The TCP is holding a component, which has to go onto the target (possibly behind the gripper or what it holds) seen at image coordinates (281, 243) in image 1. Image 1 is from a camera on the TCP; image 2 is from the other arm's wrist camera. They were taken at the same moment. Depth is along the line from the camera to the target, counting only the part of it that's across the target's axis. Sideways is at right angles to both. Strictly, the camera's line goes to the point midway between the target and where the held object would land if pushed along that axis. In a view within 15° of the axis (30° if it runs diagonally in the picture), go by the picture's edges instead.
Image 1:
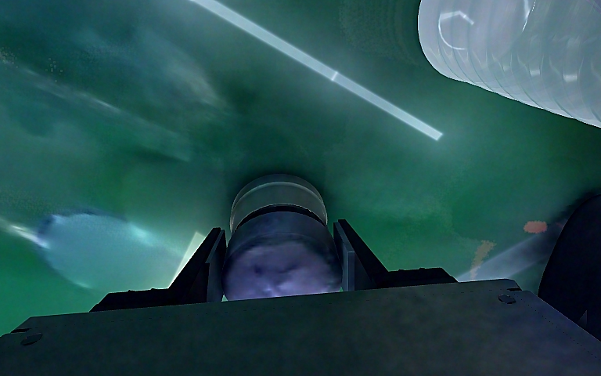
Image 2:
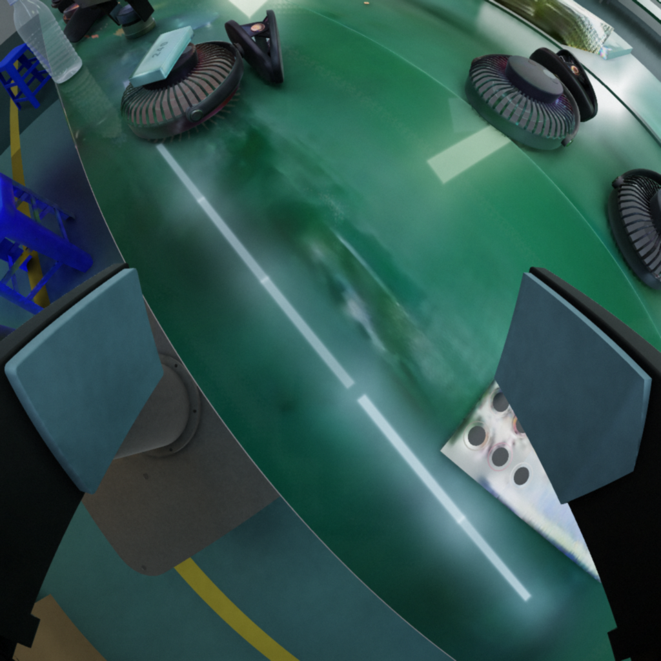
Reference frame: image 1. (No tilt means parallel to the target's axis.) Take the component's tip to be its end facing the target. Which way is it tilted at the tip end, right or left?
right
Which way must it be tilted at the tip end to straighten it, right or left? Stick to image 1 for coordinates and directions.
left
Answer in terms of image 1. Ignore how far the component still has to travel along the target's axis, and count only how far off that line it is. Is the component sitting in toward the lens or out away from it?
out
